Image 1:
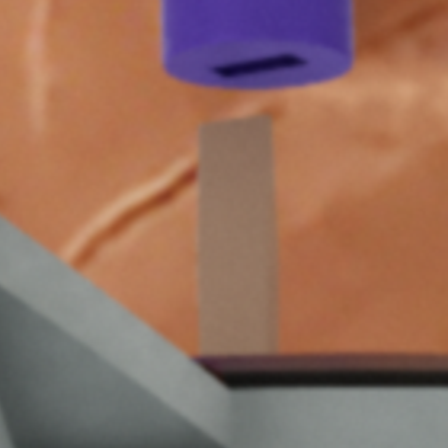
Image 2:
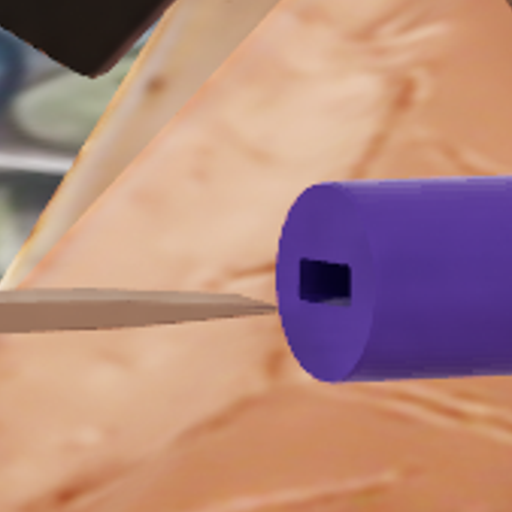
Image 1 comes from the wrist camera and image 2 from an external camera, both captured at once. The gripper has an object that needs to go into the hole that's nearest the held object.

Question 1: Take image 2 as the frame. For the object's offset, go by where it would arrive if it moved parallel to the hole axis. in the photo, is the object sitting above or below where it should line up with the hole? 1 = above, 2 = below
2

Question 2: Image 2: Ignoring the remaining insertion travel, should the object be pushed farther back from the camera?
No.

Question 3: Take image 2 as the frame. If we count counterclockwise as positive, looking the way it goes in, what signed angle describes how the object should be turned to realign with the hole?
4°

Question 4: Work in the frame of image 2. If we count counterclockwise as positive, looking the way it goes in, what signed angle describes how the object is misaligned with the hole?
-4°

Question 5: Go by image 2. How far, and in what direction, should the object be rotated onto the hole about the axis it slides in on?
4 degrees counterclockwise
